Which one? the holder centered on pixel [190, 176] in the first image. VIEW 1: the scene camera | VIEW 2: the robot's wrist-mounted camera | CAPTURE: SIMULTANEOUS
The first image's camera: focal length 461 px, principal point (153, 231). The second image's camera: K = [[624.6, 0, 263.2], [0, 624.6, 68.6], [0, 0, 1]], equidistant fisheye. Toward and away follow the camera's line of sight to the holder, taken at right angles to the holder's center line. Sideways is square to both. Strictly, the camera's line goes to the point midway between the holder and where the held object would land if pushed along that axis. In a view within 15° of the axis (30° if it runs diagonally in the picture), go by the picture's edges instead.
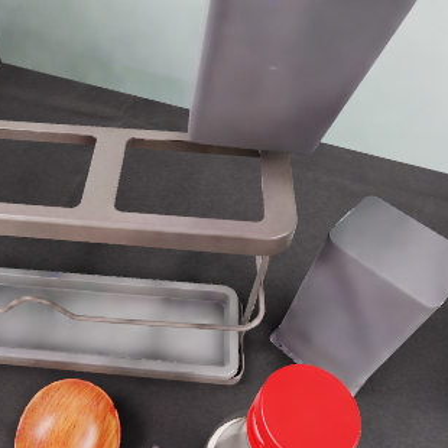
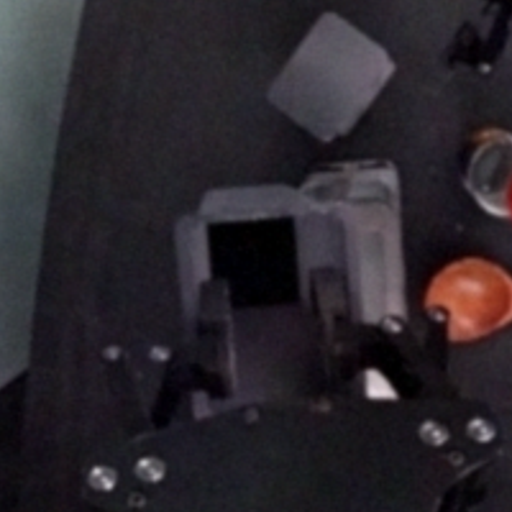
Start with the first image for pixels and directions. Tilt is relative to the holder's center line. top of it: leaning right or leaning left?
right
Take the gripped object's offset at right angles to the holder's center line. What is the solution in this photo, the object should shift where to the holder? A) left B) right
A
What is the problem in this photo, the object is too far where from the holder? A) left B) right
B
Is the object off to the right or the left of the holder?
It's off to the right.
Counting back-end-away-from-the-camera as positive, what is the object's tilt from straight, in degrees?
-15 degrees
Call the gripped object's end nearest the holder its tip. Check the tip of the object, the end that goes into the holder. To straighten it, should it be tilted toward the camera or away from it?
Toward the camera
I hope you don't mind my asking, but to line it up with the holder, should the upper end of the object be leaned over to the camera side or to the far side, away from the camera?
Far side
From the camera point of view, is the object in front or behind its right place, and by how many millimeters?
Behind, 40 mm
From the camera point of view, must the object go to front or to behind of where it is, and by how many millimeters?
To front, 40 mm
